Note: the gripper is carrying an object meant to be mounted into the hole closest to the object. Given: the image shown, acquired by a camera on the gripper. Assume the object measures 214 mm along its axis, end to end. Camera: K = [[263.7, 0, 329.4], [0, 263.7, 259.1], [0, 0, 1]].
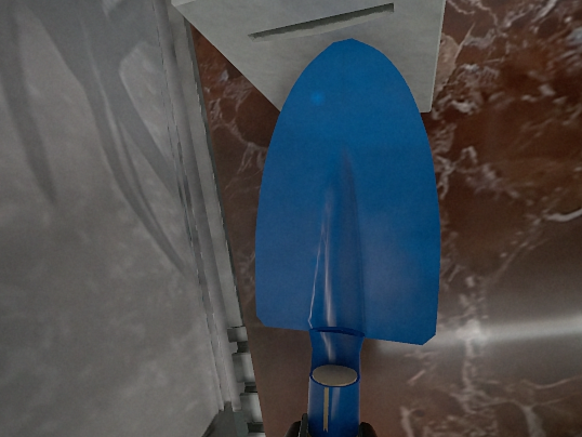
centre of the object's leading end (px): (342, 41)
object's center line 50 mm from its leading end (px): (339, 200)
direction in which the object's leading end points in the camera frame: [0.02, -1.00, -0.05]
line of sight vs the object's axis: 53°
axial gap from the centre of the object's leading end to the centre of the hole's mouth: 0.0016 m
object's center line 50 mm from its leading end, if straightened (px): (335, 201)
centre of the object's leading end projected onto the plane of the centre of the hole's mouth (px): (343, 36)
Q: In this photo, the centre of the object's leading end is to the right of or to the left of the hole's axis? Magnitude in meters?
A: right, 0.0082 m
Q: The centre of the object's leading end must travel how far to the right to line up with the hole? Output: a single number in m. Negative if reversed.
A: -0.0082
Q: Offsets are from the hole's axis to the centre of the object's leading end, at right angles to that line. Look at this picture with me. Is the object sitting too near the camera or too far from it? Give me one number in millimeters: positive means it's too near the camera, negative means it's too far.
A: -2.9 mm
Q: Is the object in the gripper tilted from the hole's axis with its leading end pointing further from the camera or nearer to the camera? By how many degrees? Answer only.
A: further, 2°
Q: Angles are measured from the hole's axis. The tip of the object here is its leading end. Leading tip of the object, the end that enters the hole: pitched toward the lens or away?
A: Away
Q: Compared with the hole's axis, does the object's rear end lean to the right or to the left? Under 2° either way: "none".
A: none
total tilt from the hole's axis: 2°
